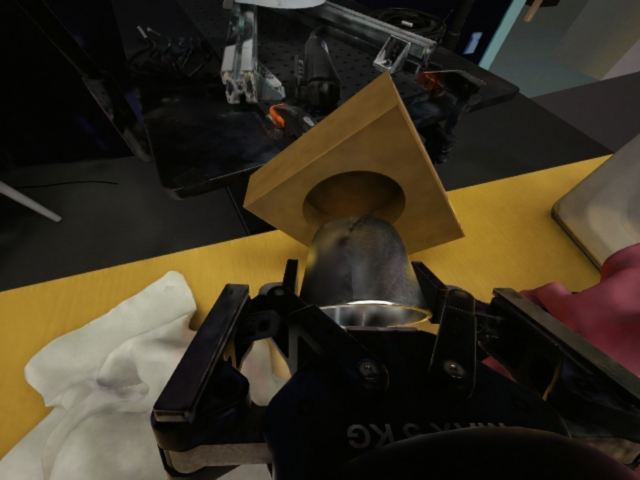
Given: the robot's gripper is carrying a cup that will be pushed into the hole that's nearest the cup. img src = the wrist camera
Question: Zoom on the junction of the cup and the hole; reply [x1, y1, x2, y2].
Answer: [190, 130, 470, 410]
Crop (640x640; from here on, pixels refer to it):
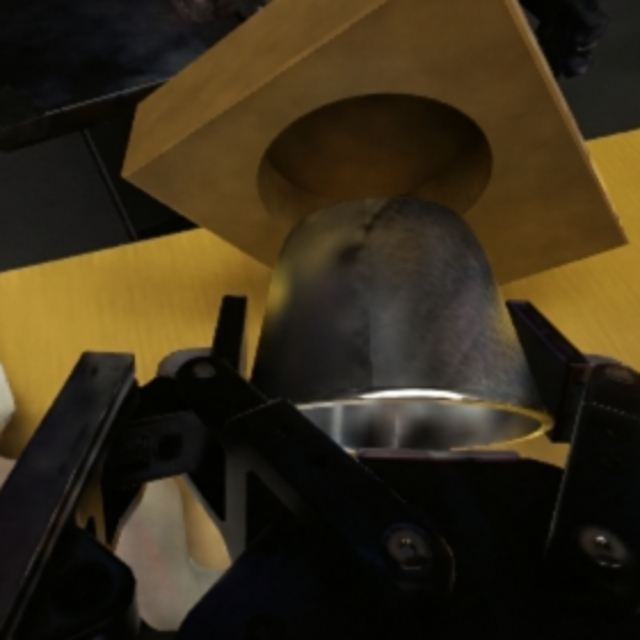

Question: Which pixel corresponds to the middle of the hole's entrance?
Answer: (372, 185)

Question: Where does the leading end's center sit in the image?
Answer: (376, 244)

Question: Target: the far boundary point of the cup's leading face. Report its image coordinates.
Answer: (380, 281)

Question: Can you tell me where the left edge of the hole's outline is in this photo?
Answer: (259, 199)

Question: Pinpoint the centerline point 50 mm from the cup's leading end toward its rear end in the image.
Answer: (386, 409)

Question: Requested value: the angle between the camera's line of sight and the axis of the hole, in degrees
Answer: 50°

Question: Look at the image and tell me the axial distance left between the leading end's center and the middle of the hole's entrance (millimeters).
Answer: 10.1 mm

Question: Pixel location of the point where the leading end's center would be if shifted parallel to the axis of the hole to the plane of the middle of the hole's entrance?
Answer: (373, 218)

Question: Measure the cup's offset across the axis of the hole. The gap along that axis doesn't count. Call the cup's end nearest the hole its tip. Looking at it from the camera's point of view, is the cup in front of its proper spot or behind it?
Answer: behind

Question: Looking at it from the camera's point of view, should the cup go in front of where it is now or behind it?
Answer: front

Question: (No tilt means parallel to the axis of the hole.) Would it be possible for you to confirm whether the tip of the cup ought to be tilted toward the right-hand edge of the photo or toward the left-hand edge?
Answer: It ought to be tilted toward the left-hand edge.

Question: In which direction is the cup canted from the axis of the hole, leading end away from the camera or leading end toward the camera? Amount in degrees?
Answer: toward, 6°

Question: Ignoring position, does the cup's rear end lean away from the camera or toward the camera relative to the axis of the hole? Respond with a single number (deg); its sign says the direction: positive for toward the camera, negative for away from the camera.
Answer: -6

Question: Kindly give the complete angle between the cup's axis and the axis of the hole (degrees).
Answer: 6°
